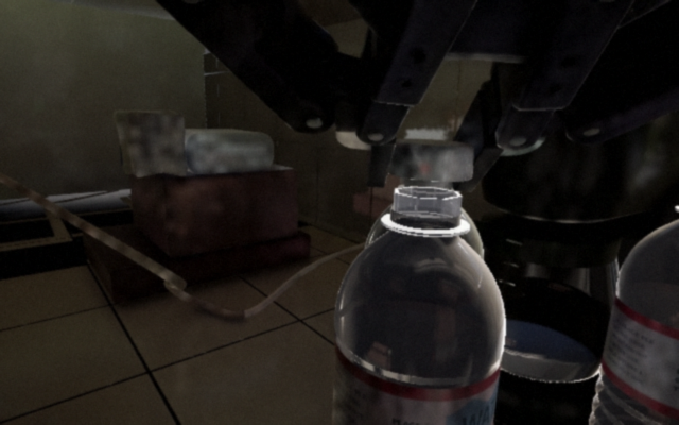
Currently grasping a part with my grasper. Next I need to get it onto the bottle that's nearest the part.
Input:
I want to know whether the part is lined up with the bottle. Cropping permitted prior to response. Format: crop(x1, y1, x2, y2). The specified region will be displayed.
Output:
crop(370, 130, 490, 250)
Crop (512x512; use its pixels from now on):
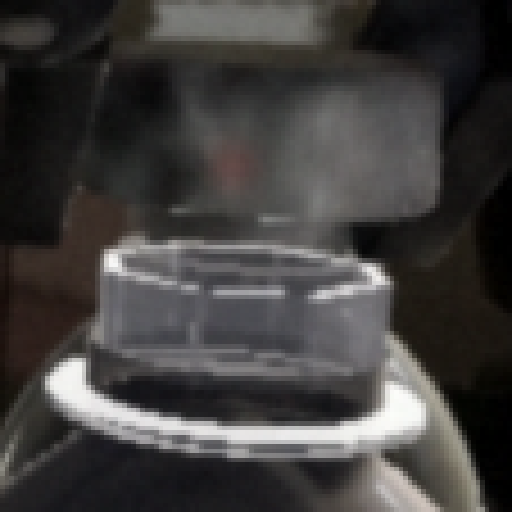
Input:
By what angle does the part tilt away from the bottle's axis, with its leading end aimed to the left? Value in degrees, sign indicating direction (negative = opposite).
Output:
+1
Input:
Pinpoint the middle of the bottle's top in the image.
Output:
[242, 266]
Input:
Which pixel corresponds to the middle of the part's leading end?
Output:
[247, 191]
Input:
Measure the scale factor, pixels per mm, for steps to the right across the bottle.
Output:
12.2
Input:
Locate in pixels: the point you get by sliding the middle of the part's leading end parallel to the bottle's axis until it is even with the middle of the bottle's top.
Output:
[241, 266]
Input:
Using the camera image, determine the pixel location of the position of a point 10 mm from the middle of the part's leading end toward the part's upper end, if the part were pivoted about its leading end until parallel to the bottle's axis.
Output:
[257, 69]
